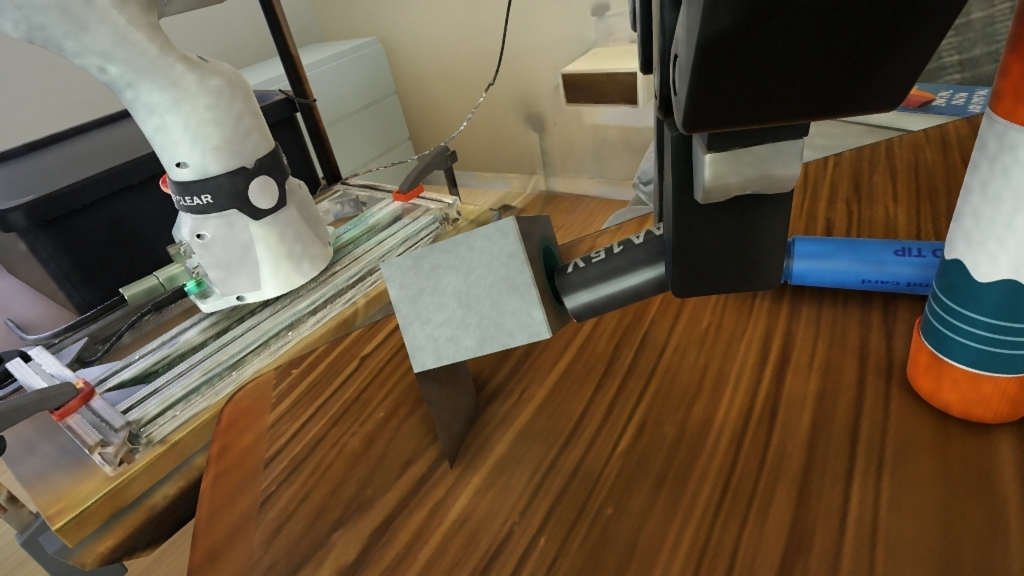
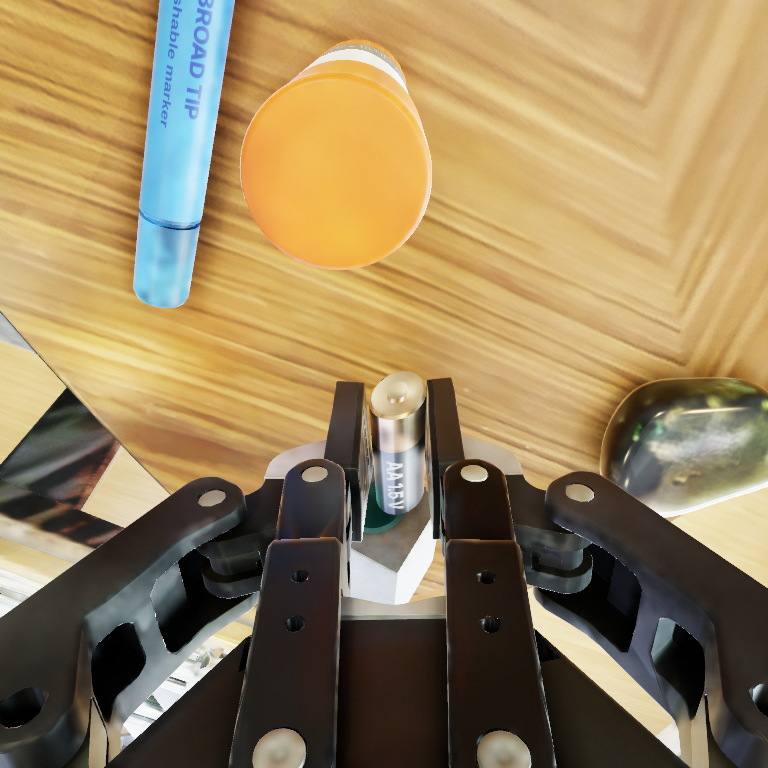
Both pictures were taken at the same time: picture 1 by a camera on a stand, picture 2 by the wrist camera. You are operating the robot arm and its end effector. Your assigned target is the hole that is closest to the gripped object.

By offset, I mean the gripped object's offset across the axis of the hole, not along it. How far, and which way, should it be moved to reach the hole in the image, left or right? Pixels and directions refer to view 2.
7 mm left
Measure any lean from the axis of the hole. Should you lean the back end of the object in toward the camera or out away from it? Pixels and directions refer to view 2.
away
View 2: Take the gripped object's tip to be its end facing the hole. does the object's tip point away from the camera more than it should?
yes
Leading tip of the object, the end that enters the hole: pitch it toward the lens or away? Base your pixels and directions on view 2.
Toward the lens
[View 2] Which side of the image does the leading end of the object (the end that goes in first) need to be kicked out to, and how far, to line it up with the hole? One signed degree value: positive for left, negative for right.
4°
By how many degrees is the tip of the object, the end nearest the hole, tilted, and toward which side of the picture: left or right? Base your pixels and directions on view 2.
4° to the right
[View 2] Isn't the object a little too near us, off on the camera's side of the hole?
No
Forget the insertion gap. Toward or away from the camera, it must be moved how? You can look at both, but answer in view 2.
Toward the camera
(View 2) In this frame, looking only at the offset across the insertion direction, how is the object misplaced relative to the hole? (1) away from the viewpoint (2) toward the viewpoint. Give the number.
1
